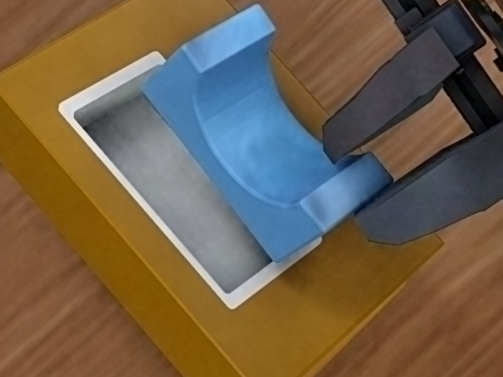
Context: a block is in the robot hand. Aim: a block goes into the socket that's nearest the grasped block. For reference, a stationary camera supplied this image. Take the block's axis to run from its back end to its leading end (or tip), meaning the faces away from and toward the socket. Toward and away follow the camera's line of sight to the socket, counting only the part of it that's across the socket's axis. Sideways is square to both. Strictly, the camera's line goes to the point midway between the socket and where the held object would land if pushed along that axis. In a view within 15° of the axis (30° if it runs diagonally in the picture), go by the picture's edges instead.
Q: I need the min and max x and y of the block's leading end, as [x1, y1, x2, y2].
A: [138, 42, 343, 269]
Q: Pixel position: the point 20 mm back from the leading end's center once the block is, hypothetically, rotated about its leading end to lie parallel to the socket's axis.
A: [270, 118]
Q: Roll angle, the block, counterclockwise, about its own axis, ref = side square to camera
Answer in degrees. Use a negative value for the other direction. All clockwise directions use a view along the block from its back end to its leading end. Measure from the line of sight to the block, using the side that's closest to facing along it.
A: -4
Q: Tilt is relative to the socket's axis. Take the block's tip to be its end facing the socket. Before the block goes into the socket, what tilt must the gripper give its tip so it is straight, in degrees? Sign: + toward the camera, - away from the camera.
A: +3°
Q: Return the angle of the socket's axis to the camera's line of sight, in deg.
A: 34°
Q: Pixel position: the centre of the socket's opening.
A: [192, 174]
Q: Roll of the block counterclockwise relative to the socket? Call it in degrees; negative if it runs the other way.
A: 0
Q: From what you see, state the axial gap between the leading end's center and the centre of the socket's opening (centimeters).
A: 1.19 cm
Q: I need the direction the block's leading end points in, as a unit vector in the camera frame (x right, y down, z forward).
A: [-0.49, 0.41, 0.77]
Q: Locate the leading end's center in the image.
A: [243, 152]
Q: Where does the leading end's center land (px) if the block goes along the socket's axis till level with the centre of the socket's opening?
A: [227, 171]
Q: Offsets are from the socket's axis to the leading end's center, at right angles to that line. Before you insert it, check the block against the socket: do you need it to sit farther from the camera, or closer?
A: Closer
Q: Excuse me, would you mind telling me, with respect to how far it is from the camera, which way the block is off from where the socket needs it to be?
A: Too far from the camera
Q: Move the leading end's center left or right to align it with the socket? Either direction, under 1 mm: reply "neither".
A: left
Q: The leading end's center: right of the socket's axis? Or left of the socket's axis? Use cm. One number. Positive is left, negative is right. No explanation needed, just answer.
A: -0.74
